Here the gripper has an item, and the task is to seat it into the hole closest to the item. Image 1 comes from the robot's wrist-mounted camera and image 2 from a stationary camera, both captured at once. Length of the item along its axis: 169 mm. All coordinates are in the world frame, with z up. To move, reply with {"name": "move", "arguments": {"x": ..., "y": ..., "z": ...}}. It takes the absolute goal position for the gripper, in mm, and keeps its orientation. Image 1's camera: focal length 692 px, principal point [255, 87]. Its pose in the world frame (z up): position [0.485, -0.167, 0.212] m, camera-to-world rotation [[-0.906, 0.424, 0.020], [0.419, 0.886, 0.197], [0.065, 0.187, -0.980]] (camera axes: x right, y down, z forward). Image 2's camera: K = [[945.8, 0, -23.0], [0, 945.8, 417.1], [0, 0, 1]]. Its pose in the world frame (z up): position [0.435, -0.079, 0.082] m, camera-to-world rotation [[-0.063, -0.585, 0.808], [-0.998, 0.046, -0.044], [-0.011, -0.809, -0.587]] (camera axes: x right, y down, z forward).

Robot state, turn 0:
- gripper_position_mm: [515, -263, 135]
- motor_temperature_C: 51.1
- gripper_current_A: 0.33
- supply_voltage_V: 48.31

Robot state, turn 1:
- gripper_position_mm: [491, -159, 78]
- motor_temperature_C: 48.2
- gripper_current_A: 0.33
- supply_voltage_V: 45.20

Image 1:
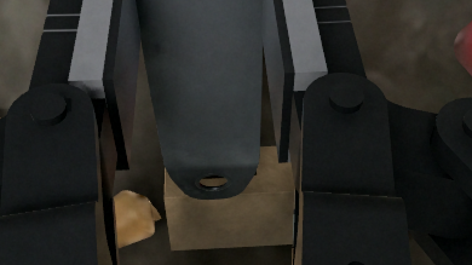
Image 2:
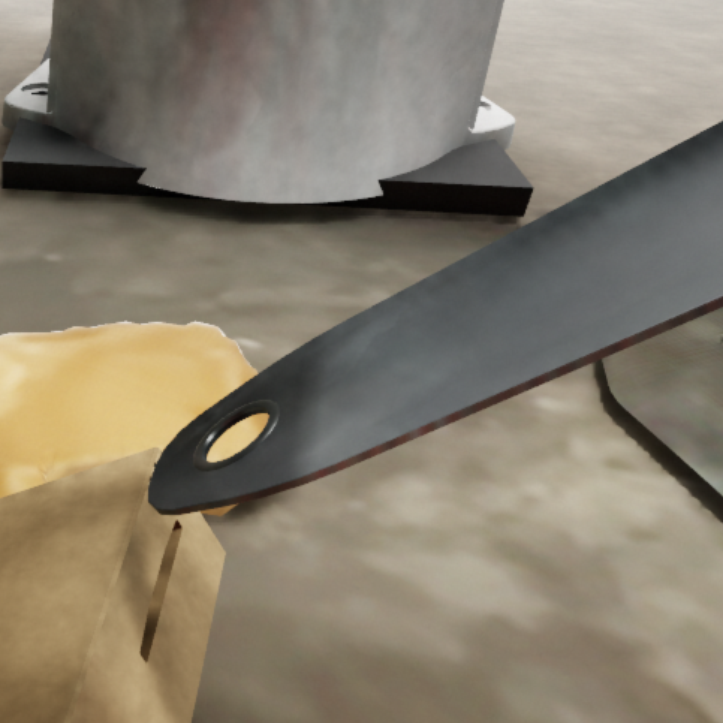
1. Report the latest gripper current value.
0.33 A
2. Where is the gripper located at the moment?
[491, -159, 78]
